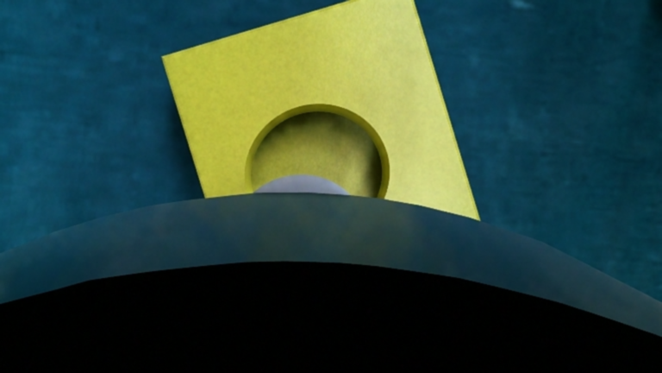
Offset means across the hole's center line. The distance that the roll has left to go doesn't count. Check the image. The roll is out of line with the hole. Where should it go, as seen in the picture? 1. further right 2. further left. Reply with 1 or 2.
1
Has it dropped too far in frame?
Yes
